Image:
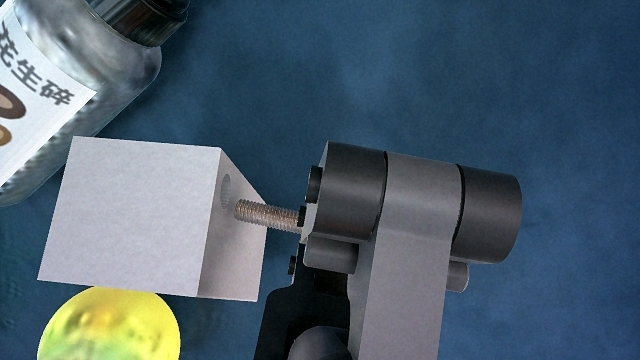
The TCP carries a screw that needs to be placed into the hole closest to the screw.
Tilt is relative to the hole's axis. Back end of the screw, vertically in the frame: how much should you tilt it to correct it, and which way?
7°, up

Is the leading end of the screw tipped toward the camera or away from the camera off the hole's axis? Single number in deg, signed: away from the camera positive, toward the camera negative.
-4

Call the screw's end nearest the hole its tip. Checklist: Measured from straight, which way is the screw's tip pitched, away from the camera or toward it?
The tip is pitched 4° toward the camera.

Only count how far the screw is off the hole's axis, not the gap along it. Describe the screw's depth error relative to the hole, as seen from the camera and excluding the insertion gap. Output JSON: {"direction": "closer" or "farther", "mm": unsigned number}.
{"direction": "farther", "mm": 5.2}

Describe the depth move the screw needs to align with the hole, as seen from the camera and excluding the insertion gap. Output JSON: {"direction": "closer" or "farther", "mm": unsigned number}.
{"direction": "closer", "mm": 5.2}

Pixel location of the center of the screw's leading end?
(236, 208)

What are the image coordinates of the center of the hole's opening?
(225, 191)

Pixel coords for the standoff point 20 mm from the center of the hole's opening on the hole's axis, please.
(283, 196)

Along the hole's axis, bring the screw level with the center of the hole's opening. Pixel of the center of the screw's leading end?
(228, 208)

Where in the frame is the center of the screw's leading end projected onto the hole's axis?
(234, 192)

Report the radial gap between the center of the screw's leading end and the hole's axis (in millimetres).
7.7 mm
